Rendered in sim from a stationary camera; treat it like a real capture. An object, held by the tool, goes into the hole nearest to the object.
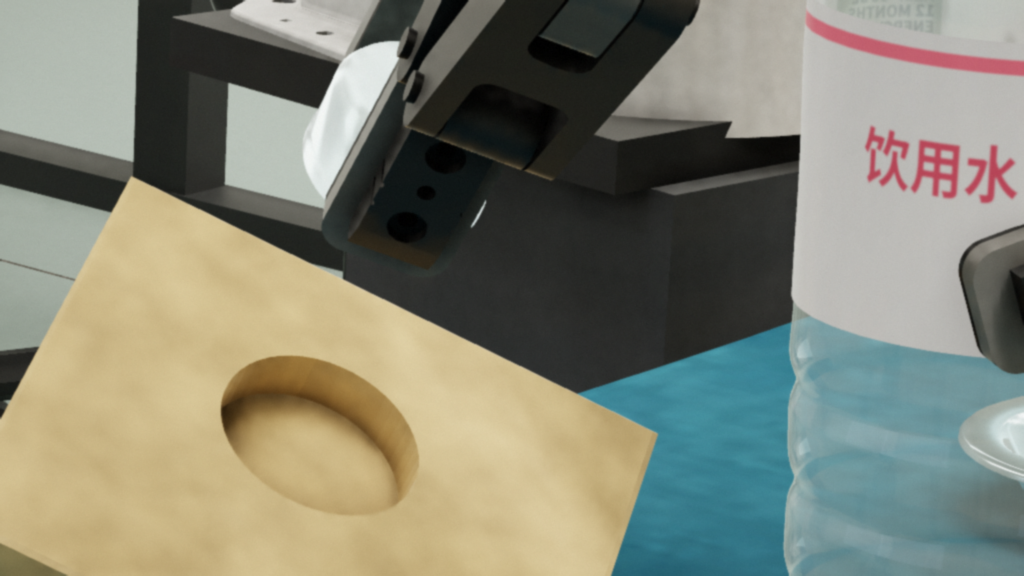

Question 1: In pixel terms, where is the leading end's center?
(390, 176)
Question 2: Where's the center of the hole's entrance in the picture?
(320, 434)
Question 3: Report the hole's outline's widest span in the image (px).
212 px
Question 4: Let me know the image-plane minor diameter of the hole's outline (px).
141 px
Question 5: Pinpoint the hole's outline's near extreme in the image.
(287, 498)
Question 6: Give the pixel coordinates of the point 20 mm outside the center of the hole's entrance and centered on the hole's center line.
(361, 358)
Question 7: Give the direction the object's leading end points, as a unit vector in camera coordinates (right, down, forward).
[-0.38, 0.68, 0.63]
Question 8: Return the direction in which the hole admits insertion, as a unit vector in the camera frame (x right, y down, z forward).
[-0.38, 0.68, 0.62]
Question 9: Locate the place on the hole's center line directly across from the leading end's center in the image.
(449, 192)
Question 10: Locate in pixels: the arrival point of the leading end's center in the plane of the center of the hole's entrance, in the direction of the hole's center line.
(265, 420)
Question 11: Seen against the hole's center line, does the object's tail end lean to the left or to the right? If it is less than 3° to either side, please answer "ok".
ok
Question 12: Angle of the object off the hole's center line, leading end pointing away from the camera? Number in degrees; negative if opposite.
0
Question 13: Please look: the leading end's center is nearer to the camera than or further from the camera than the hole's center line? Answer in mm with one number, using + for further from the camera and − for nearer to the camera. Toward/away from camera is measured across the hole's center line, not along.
-4
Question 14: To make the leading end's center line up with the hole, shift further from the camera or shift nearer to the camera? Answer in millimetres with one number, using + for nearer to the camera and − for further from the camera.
-4
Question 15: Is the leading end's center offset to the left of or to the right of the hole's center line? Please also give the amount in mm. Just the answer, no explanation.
Left, 10 mm
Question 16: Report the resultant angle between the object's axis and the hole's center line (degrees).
0°
